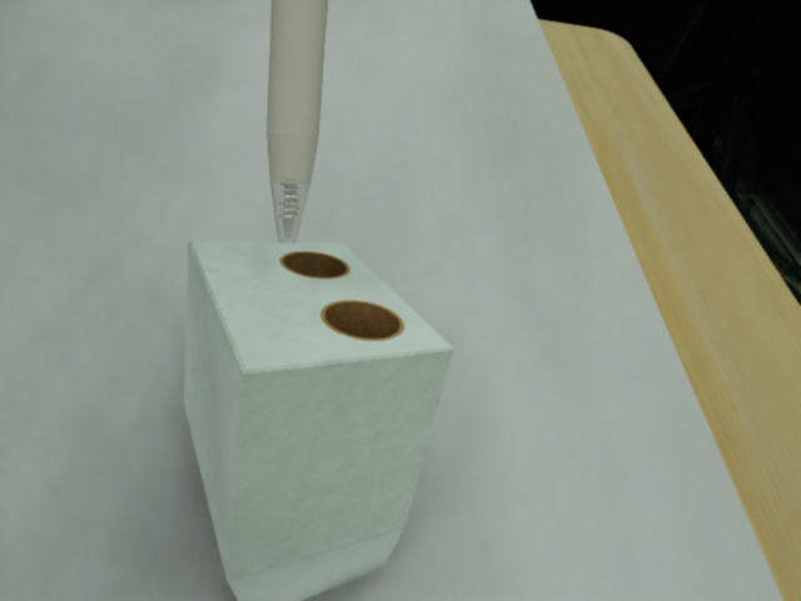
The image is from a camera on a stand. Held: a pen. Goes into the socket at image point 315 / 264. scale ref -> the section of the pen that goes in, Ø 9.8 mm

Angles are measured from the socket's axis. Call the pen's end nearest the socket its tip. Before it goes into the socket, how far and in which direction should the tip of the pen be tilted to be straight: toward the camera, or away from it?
9° away from the camera
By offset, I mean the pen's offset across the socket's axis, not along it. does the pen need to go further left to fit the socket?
no
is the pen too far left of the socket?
yes
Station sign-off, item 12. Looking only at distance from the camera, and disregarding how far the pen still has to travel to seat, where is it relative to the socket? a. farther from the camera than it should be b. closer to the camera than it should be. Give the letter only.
b
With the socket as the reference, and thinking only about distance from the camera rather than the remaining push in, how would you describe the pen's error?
Closer to the camera than the target
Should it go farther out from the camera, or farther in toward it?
Farther out from the camera, 7.9 mm.
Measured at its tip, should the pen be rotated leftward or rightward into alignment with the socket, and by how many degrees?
Leftward, 3°
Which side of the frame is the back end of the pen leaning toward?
Left
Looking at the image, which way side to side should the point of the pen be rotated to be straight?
Left
